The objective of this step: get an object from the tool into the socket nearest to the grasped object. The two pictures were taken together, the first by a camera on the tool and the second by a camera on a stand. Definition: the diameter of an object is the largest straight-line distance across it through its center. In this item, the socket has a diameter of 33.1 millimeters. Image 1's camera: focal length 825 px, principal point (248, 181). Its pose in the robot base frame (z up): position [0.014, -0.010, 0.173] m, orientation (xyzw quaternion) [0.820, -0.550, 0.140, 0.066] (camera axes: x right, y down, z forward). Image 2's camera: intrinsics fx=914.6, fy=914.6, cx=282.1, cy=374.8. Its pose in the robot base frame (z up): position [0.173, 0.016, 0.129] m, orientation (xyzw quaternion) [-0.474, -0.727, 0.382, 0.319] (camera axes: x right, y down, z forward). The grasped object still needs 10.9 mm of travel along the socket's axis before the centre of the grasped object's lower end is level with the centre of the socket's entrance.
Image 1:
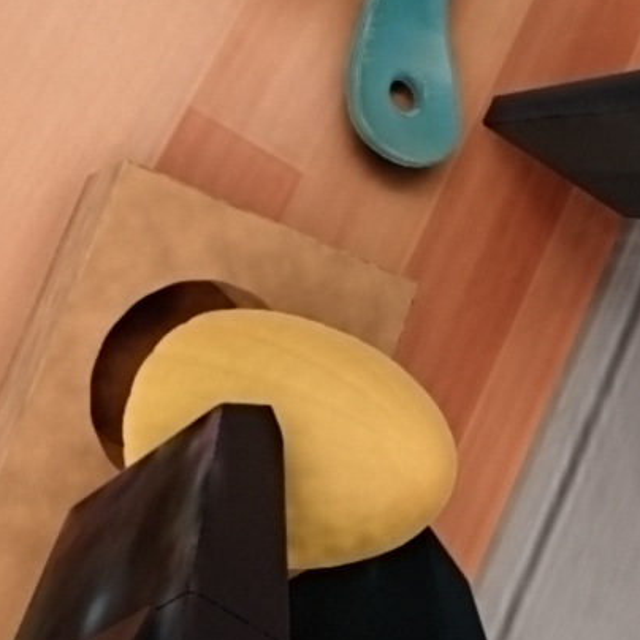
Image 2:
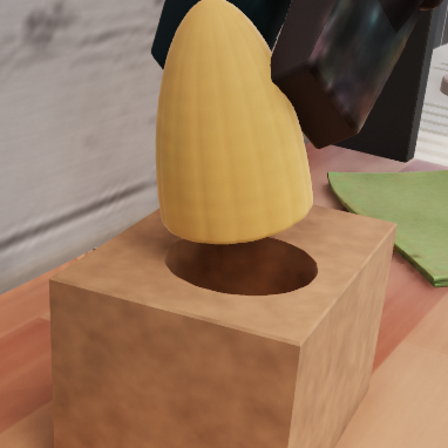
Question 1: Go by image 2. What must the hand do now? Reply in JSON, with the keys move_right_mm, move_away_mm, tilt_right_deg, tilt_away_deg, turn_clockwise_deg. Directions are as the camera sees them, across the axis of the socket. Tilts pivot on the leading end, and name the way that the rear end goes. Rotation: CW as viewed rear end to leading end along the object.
{"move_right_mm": 1.8, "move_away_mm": -3.2, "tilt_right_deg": 11, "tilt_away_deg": 7, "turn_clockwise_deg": 0}
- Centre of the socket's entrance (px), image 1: (199, 388)
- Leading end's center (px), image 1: (231, 426)
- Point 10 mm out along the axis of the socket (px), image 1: (217, 402)
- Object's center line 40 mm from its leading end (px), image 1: (420, 464)
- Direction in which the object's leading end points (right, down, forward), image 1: [-0.49, 0.16, 0.86]
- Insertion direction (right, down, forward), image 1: [-0.30, 0.05, 0.95]
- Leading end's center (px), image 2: (237, 207)
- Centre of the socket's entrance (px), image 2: (241, 261)
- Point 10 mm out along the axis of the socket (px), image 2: (245, 218)
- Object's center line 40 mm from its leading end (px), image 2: (209, 14)
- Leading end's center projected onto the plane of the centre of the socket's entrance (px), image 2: (233, 255)
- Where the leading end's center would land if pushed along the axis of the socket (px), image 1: (210, 409)
